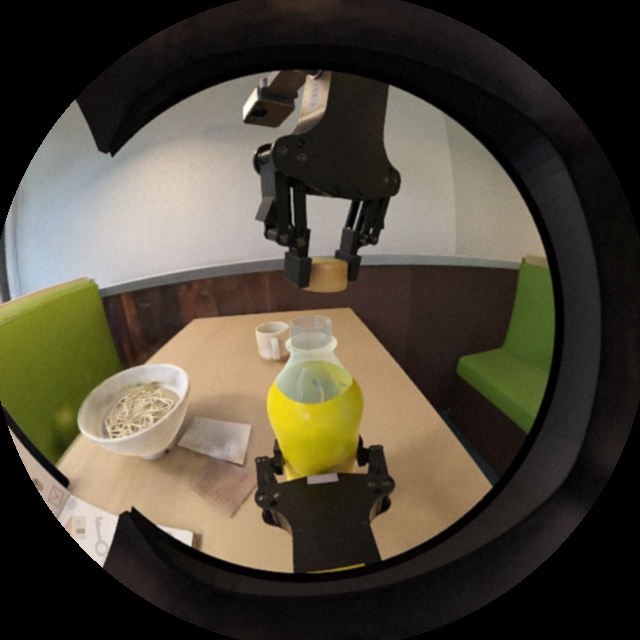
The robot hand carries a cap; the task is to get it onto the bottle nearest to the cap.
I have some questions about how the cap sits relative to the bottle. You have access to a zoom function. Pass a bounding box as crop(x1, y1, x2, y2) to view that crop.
crop(270, 240, 370, 340)
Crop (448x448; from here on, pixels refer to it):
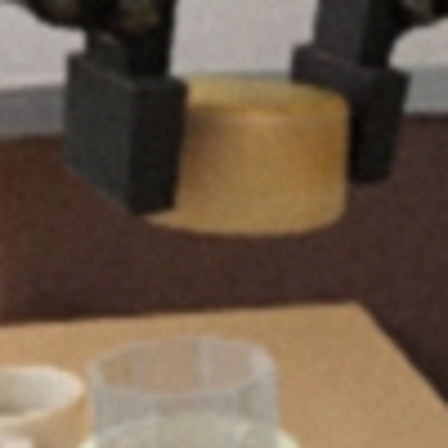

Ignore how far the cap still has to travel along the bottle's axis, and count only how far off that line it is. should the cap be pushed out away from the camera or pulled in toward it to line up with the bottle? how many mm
pulled in toward the camera, 15.7 mm

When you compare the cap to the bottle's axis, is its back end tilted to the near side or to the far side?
near side

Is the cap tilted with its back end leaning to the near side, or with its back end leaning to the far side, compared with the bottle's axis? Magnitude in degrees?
5.1 deg to the near side

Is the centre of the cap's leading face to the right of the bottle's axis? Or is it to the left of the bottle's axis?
right

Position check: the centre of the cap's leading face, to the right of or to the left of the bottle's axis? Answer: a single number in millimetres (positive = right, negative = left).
+8.3

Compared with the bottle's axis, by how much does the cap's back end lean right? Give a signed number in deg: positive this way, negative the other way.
+4.3

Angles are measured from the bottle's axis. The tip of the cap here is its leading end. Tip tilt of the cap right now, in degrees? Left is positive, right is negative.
+4.3°

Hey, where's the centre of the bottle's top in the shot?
(180, 364)

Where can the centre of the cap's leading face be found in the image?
(233, 203)

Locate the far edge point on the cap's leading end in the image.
(230, 178)

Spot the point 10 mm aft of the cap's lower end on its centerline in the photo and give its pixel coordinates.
(236, 135)

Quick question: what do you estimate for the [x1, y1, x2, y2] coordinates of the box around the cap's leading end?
[123, 178, 343, 235]

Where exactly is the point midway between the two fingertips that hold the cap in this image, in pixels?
(233, 151)

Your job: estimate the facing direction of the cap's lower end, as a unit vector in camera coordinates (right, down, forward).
[-0.04, 0.92, 0.40]

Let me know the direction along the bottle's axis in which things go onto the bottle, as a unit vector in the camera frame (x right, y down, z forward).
[0.04, 0.95, 0.32]

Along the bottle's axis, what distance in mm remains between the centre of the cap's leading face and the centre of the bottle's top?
18.5 mm

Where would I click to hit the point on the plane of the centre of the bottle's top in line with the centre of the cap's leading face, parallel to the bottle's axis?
(237, 327)

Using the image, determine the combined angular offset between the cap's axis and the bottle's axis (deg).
6.7
